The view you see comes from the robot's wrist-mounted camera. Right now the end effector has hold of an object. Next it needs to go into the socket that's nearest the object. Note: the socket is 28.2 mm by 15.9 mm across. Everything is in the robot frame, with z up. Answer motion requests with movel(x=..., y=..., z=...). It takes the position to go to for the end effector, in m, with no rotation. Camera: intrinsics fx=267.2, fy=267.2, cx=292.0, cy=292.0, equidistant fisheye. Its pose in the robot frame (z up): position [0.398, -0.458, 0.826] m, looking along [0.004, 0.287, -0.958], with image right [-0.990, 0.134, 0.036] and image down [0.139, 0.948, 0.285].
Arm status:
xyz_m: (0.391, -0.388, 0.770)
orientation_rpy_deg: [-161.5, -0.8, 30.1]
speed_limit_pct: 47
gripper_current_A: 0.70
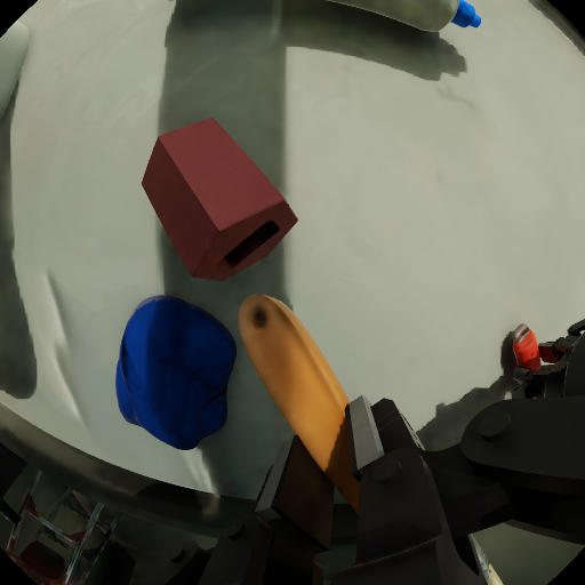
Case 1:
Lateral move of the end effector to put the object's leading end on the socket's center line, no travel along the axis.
movel(x=0.381, y=-0.393, z=0.769)
